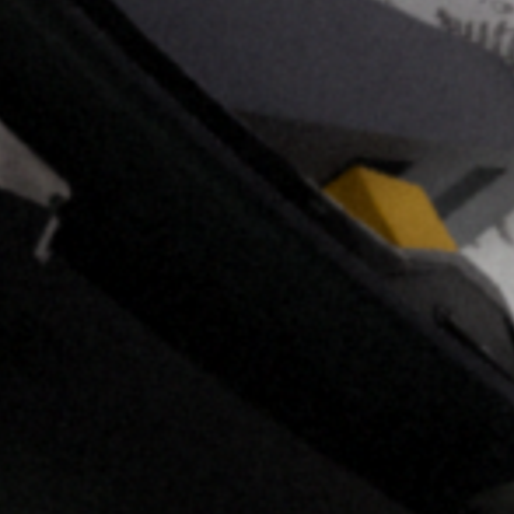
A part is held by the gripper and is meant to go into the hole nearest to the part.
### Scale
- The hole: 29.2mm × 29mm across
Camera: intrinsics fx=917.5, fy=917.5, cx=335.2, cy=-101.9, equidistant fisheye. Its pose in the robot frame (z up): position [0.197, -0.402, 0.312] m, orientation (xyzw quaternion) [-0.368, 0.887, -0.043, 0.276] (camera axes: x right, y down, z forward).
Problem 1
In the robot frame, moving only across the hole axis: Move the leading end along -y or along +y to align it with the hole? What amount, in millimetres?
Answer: 2.5 mm +y
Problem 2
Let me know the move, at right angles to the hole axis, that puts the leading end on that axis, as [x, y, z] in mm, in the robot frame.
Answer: [0.2, 2.5, -5.5]
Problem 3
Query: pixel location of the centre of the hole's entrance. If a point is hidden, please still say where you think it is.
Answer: [332, 203]
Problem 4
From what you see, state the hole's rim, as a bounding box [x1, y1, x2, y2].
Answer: [239, 156, 416, 246]
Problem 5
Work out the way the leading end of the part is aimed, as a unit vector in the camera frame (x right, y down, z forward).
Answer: [-0.42, -0.64, 0.64]
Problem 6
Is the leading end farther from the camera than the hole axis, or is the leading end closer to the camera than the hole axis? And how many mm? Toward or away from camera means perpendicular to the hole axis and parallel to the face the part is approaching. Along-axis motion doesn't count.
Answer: Can't tell exactly from this view: somewhere between 15.0 mm closer and 3.0 mm closer. A closer look or another angle would help.
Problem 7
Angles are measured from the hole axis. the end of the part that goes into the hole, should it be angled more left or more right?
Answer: left
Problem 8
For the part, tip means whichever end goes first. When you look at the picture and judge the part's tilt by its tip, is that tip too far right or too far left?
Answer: The tip is too far right.
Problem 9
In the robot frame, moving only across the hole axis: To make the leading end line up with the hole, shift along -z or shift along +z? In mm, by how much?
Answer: 5.5 mm -z
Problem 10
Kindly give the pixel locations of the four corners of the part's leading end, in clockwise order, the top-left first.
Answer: [250, 240], [354, 162], [420, 184], [325, 254]
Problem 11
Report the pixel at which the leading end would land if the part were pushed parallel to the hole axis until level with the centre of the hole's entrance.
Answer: [328, 195]
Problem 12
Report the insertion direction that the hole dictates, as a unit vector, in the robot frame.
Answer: [1.00, -0.09, 0.00]
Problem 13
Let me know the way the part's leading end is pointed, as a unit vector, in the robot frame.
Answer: [0.98, -0.10, -0.17]
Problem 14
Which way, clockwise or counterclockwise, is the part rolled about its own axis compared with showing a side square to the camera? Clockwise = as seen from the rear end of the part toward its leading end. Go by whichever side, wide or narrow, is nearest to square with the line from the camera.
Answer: Counterclockwise
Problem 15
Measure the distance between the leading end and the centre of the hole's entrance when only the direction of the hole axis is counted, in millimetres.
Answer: 3.8
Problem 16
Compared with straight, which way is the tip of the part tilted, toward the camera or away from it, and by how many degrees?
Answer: Away from the camera, 9°
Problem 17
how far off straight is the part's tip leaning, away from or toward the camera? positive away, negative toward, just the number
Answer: +9°
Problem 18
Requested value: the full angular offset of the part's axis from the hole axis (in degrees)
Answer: 10
